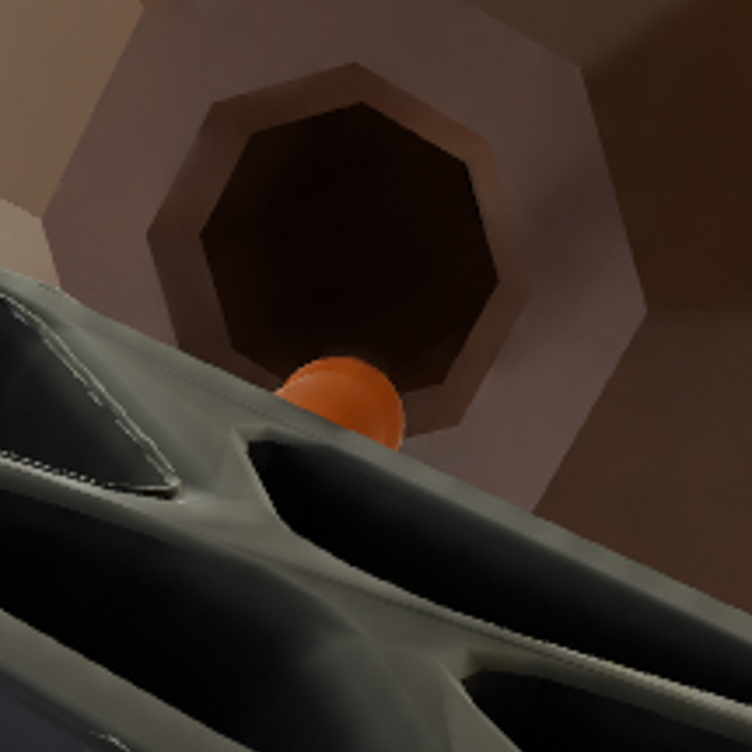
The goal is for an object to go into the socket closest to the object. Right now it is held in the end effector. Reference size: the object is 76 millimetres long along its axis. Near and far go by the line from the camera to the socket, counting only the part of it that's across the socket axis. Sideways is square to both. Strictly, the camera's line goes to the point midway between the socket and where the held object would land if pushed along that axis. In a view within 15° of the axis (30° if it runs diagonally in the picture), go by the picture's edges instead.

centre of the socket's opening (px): [335, 263]
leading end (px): [357, 409]
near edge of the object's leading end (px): [407, 382]
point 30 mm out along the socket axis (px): [3, 421]
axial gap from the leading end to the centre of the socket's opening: 5.0 mm
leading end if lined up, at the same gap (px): [293, 283]
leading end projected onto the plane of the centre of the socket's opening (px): [396, 384]
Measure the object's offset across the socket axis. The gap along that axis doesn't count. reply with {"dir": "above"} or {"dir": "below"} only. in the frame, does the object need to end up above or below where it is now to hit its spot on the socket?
{"dir": "above"}
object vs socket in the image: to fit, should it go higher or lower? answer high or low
high
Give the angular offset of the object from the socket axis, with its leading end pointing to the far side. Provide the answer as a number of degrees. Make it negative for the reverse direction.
0.0
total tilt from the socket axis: 0.3 deg
